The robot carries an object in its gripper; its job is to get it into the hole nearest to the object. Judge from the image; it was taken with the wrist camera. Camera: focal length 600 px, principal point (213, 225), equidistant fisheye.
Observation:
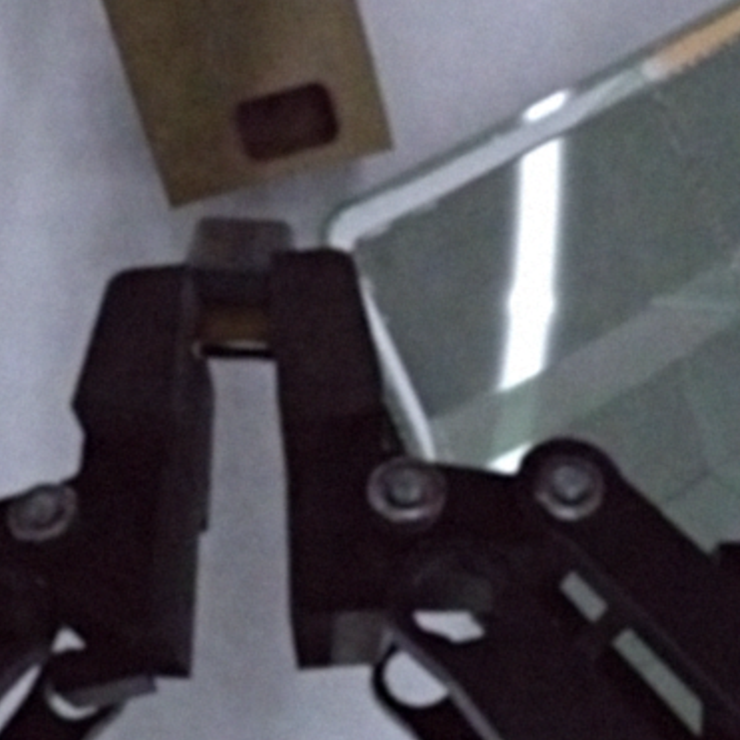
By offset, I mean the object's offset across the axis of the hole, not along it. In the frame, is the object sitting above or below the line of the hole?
Below
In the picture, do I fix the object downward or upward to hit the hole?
Fix it upward in the picture.
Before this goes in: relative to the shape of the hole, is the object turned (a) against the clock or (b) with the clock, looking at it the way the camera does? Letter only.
b
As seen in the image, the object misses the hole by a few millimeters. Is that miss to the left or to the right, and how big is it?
To the left, 6.6 mm
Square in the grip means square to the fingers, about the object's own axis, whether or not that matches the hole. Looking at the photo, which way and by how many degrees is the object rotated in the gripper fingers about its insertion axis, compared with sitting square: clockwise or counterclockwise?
clockwise, 10°
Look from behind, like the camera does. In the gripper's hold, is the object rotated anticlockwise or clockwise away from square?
It's rotated clockwise by 10 degrees.
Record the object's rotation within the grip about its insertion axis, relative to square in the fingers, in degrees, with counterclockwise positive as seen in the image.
-10°
